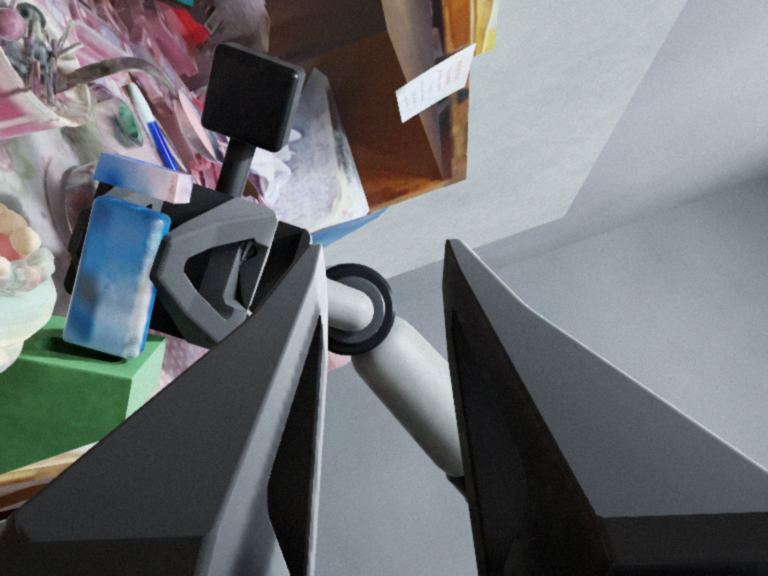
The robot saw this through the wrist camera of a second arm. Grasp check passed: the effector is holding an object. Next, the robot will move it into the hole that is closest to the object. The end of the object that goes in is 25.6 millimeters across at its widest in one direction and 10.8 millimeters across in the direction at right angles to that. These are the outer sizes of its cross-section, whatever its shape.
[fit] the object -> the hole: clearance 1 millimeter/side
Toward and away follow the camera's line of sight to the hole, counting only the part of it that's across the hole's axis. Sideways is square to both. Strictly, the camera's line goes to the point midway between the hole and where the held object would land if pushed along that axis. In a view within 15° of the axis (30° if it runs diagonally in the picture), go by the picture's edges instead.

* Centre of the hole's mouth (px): [82, 349]
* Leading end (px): [102, 349]
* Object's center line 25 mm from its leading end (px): [115, 279]
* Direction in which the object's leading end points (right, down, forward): [-0.27, 0.94, 0.19]
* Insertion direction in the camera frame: [-0.25, 0.95, 0.18]
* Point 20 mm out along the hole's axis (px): [91, 293]
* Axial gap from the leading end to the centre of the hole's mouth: 0.20 cm
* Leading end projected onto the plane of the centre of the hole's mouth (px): [101, 354]
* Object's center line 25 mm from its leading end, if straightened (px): [114, 279]
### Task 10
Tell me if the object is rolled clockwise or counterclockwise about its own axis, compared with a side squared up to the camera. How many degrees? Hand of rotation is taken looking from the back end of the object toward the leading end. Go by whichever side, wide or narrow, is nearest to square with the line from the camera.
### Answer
Clockwise, 22.9°
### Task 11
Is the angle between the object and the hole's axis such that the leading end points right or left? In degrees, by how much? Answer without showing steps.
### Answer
Left, 1.1°
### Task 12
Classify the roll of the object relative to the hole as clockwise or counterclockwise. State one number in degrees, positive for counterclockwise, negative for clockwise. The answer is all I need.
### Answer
-7.7
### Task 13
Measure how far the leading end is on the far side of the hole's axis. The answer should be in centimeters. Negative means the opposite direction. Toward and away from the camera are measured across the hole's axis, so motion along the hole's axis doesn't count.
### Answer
-0.32
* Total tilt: 1.4°
